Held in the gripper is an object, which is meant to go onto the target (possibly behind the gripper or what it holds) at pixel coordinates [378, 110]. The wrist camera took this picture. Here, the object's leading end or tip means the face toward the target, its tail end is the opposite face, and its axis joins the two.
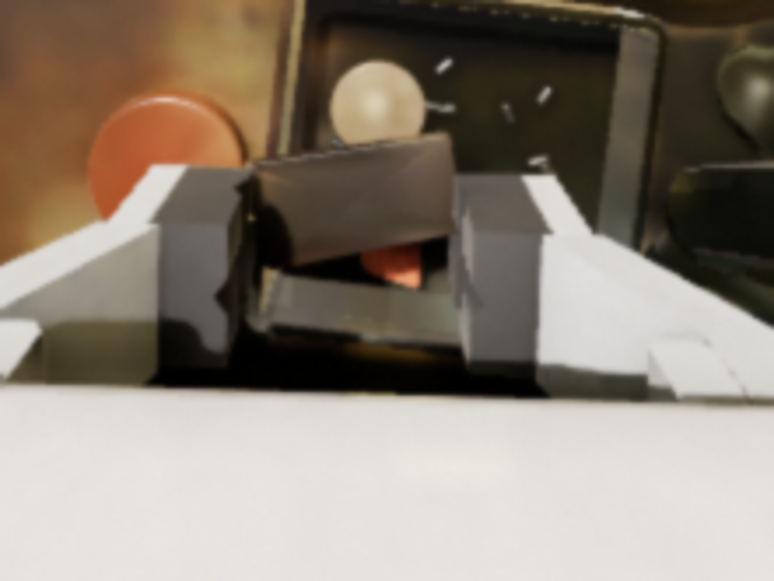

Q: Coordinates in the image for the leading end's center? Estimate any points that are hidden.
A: (355, 192)

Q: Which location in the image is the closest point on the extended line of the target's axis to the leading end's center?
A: (381, 193)

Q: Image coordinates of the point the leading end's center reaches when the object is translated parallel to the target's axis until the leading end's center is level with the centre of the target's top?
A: (360, 109)

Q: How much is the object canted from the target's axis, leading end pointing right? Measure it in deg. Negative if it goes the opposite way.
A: 0

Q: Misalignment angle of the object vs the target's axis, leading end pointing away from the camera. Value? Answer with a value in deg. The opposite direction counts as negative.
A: -1
